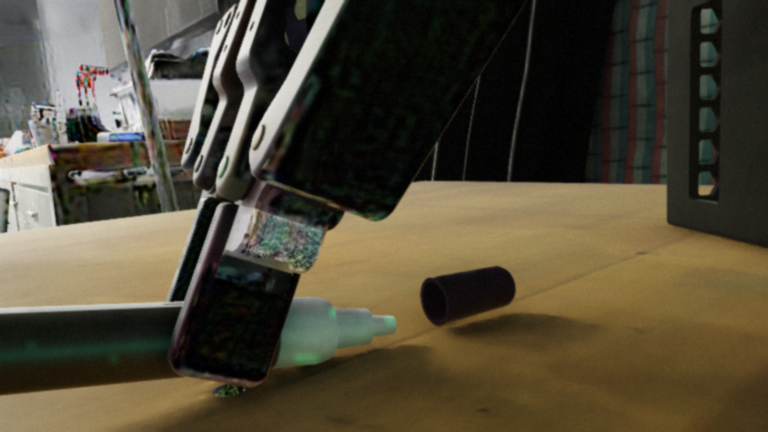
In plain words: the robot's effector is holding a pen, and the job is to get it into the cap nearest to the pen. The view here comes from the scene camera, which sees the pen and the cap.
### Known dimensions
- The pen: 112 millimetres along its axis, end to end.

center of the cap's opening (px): (434, 301)
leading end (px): (392, 324)
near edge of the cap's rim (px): (445, 298)
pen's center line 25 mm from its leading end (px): (309, 330)
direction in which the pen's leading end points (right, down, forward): [0.87, 0.04, 0.49]
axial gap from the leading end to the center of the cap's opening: 15.1 mm
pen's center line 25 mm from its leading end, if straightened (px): (310, 345)
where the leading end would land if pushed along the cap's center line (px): (435, 313)
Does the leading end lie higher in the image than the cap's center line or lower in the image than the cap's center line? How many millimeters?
lower, 3.6 mm
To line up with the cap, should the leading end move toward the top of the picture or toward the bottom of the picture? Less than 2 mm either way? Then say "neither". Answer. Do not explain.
up
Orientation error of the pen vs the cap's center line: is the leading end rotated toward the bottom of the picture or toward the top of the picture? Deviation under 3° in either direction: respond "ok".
down
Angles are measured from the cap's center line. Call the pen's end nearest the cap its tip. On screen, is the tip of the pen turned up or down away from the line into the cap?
down
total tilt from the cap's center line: 9°
